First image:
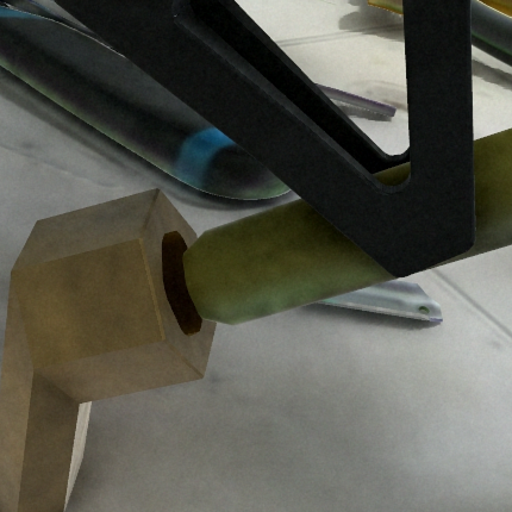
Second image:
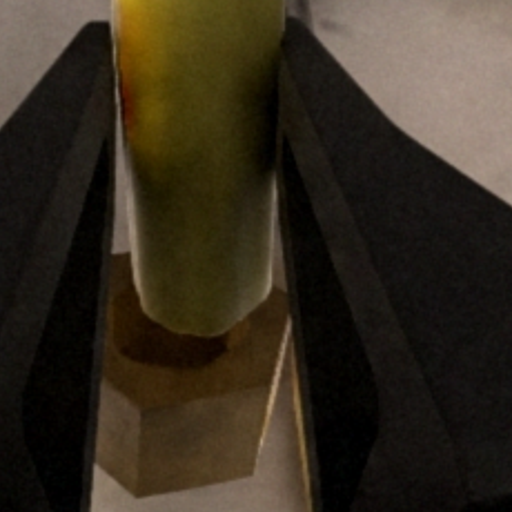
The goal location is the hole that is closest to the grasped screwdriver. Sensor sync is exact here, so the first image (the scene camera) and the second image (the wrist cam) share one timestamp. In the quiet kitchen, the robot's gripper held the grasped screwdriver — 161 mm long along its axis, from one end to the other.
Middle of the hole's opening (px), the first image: (182, 282)
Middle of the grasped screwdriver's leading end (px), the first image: (192, 286)
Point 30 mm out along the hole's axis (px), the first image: (333, 246)
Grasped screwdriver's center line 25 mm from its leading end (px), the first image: (319, 247)
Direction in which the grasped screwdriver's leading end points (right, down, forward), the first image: [-0.91, 0.28, 0.32]
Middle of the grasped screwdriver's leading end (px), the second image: (202, 306)
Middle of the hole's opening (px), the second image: (177, 318)
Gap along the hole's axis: 2.9 mm
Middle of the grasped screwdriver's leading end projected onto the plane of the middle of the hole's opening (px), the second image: (201, 318)
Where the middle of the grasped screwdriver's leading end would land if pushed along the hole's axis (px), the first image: (177, 289)
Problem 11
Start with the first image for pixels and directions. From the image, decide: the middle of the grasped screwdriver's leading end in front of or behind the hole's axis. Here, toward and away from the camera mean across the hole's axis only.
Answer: In front
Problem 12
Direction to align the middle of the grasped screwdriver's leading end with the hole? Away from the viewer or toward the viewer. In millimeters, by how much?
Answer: 3.5 mm away
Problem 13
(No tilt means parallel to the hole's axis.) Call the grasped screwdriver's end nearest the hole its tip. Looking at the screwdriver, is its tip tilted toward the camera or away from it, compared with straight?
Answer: toward
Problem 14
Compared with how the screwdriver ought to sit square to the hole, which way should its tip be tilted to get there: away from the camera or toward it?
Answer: Away from the camera
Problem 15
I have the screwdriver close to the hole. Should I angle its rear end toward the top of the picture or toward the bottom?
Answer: Bottom
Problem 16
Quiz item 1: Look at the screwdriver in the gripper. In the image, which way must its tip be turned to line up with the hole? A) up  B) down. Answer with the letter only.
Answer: A
